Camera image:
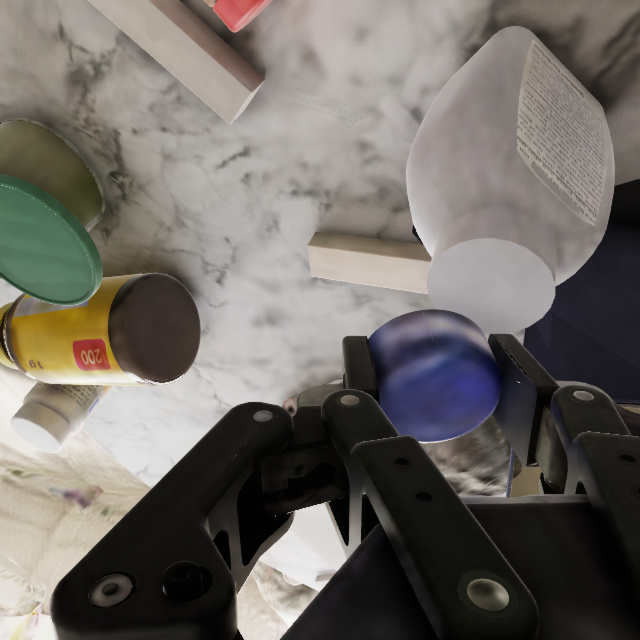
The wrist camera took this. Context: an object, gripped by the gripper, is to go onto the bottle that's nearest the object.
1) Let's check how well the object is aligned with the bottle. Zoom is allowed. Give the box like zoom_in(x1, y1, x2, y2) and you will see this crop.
zoom_in(270, 140, 610, 480)
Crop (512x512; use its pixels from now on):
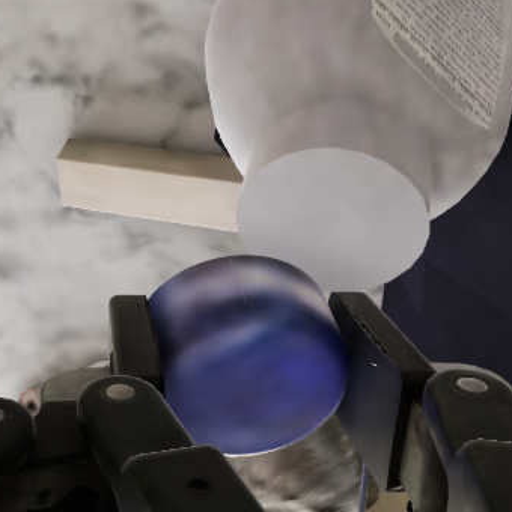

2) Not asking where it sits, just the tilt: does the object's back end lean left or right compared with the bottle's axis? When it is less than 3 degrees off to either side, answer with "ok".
right

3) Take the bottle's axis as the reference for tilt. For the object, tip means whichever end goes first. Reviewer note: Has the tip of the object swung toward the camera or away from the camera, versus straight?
The tip has swung 7° away from the camera.

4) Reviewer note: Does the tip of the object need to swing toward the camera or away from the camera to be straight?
The tip needs to swing 7° toward the camera.

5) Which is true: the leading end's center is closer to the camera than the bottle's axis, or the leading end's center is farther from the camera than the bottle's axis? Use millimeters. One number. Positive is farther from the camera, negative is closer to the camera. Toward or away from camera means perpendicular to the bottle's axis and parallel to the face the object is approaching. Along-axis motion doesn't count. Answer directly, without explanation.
18

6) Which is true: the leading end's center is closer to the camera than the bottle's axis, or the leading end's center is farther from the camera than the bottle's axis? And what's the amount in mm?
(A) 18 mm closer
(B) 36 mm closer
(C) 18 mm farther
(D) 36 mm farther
C

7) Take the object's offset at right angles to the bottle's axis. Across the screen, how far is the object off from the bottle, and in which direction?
13 mm to the left

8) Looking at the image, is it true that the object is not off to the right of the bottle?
Yes
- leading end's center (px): (230, 332)
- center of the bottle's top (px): (327, 225)
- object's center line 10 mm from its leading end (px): (238, 367)
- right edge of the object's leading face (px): (327, 334)
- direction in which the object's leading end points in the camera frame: [-0.01, -0.62, 0.79]
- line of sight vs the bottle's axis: 40 degrees
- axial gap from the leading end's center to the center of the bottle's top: 17 mm
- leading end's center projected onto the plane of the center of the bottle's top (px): (245, 276)
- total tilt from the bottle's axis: 20 degrees
